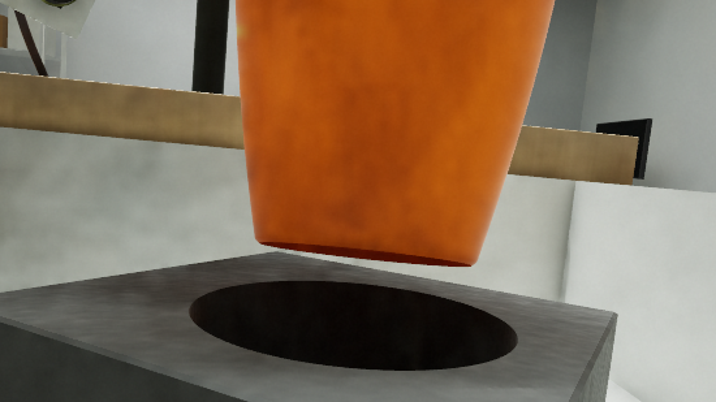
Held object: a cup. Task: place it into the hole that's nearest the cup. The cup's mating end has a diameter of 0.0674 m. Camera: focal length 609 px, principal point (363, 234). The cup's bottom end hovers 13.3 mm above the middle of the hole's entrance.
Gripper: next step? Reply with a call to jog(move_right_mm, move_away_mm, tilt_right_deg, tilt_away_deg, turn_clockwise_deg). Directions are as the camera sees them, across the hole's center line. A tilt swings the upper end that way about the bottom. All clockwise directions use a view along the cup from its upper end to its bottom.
jog(-1.2, -3.1, -1, -11, 0)

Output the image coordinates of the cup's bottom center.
(365, 255)

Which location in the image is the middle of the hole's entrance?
(354, 314)

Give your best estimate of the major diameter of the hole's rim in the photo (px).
329 px

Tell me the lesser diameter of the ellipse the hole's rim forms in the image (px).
85 px

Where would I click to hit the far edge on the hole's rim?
(358, 283)

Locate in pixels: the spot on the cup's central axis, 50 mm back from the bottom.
(387, 45)

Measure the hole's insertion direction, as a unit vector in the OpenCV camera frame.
[-0.09, 0.99, 0.12]

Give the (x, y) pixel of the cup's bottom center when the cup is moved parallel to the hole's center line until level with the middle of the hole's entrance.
(359, 311)

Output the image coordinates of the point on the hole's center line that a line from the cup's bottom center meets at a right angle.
(359, 257)

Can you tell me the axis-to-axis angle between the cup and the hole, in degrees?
11°
